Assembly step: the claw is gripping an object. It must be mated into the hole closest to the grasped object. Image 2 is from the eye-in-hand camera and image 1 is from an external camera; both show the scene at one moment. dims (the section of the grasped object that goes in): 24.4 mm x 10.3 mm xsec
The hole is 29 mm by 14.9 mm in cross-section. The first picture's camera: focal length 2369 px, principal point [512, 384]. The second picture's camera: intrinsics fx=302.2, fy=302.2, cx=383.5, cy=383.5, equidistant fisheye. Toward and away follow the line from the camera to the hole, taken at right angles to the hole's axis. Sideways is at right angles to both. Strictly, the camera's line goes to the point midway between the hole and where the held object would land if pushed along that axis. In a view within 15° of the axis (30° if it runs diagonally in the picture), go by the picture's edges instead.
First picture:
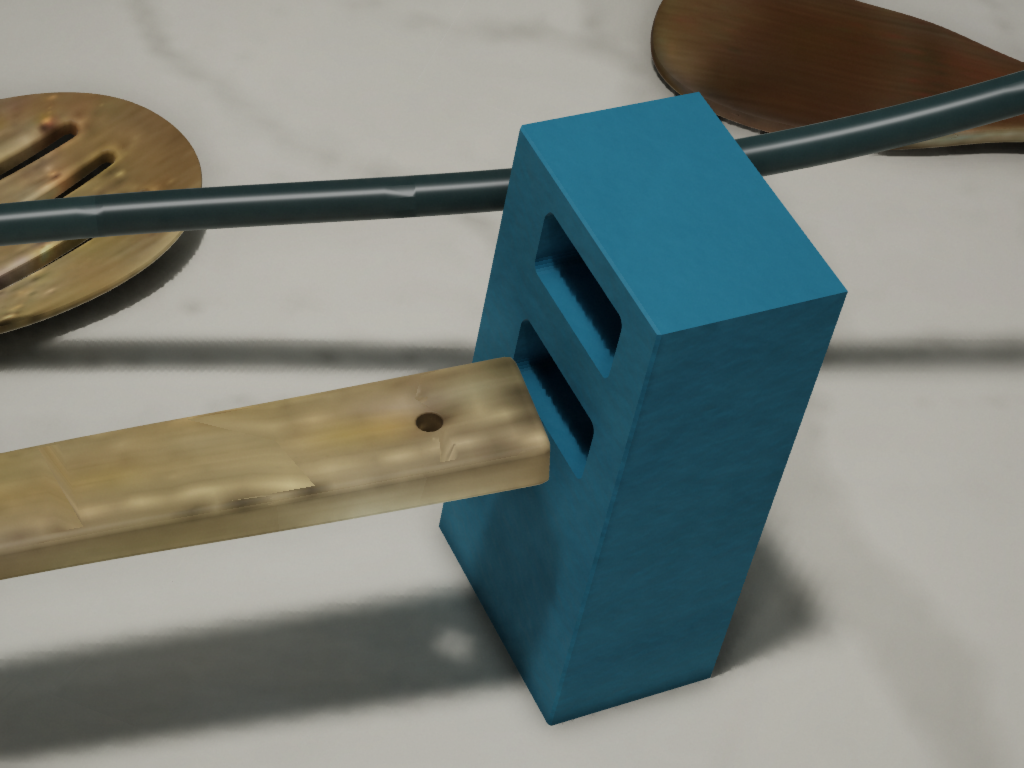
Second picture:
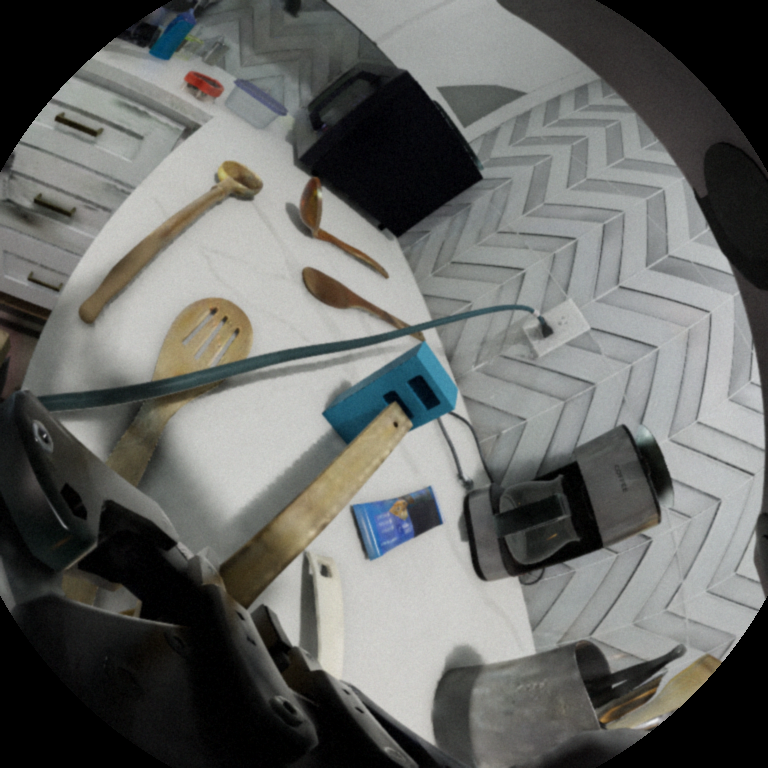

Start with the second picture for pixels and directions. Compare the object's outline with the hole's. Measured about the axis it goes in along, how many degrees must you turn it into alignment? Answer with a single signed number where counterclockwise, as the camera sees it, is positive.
-4.8 degrees

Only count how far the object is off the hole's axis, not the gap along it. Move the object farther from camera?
No

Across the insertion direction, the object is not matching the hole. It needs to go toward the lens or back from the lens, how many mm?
Toward the lens, 0.9 mm.

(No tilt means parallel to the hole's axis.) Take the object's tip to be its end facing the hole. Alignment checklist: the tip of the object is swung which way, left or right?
right

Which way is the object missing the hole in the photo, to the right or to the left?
It's missing it to the right.

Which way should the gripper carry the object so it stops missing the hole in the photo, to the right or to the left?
It should carry it to the left.

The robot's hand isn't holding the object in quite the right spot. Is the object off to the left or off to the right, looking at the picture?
It's off to the right.
